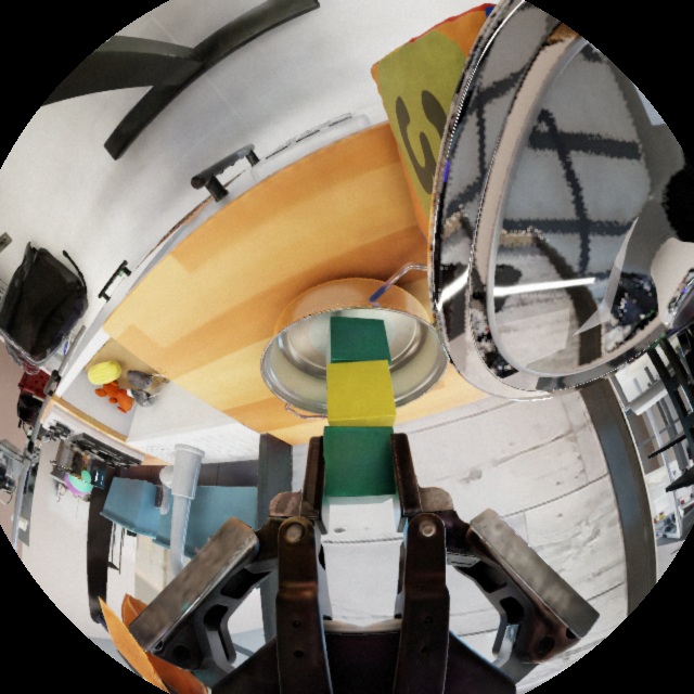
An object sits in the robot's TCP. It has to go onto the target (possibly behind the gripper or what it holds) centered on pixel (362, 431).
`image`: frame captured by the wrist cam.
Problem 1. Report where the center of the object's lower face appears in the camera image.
[354, 438]
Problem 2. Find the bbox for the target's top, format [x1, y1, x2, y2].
[326, 415, 397, 443]
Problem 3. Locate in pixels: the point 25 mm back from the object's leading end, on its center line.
[357, 491]
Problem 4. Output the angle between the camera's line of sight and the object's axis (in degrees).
69 degrees
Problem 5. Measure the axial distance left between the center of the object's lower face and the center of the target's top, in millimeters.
3.1 mm
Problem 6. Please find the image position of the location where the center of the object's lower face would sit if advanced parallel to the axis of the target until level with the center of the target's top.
[353, 432]
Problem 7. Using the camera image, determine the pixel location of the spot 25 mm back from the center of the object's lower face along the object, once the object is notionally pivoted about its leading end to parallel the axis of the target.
[357, 491]
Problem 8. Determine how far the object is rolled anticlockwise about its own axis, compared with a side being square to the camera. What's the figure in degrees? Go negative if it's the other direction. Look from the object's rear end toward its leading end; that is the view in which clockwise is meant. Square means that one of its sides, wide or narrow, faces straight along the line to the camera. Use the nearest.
-10
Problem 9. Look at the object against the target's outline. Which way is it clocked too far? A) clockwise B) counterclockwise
A
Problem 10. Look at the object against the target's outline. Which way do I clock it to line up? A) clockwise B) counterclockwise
B
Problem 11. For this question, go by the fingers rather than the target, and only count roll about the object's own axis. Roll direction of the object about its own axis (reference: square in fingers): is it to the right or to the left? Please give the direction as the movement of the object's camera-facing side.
Right
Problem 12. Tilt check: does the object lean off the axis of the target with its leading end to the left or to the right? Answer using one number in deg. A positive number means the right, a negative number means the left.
0
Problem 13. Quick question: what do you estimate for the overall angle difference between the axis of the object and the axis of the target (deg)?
1 degree
